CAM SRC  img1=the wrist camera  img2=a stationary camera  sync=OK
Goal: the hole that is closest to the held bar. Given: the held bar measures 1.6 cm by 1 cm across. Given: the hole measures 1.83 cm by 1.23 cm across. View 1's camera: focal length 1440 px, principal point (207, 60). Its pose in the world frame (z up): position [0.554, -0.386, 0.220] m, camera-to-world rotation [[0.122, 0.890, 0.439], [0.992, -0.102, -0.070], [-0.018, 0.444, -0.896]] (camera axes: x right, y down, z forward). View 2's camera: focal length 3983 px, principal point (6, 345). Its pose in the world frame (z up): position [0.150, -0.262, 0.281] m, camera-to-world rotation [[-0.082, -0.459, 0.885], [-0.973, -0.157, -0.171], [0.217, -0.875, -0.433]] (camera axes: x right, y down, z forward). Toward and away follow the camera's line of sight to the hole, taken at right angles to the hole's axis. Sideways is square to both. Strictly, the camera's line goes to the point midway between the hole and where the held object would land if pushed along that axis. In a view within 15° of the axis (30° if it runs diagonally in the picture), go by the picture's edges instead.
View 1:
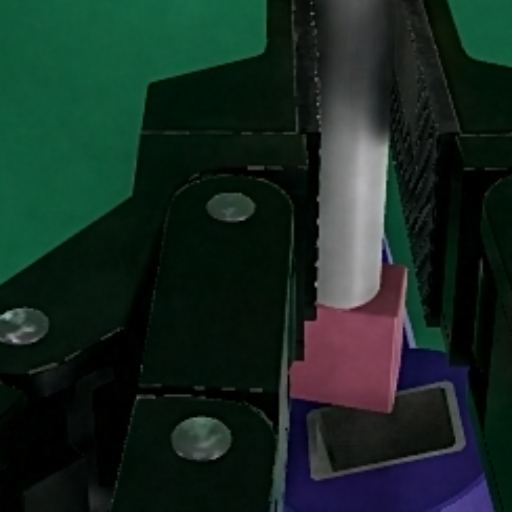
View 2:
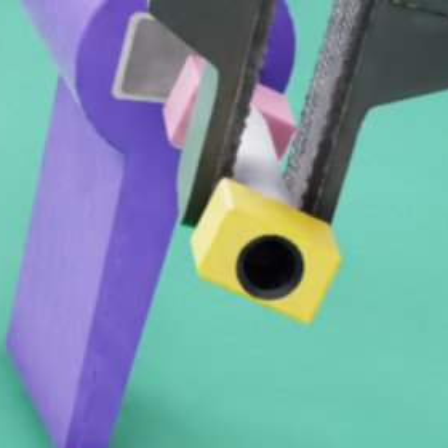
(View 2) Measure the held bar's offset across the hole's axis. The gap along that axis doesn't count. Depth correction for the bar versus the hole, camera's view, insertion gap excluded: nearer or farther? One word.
nearer
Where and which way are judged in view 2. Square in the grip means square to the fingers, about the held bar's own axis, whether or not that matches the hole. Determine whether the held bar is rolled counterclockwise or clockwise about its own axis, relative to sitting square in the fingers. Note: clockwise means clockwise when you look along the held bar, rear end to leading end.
Clockwise
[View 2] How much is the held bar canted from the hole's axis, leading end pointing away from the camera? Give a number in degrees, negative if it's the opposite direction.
17
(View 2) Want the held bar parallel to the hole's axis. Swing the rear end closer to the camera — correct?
No
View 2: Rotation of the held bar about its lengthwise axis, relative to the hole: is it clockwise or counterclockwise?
Clockwise
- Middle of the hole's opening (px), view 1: (383, 429)
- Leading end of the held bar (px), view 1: (336, 378)
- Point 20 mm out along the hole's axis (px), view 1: (347, 311)
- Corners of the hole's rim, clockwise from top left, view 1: (315, 413), (444, 385), (456, 446), (319, 475)
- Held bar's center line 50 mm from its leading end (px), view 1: (348, 75)
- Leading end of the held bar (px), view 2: (224, 104)
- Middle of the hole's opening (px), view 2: (187, 61)
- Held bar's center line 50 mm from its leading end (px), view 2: (250, 196)
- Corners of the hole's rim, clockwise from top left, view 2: (138, 17), (254, 30), (234, 105), (119, 93)
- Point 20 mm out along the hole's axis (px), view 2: (225, 120)
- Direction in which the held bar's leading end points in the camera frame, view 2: [-0.02, -0.30, 0.95]
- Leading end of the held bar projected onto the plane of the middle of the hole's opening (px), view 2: (210, 82)
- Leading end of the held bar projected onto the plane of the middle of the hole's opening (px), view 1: (350, 421)
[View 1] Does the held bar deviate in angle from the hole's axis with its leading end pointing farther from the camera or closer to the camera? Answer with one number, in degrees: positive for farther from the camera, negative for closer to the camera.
11
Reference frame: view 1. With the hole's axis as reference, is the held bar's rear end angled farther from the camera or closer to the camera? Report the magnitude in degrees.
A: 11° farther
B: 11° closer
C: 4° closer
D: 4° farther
B
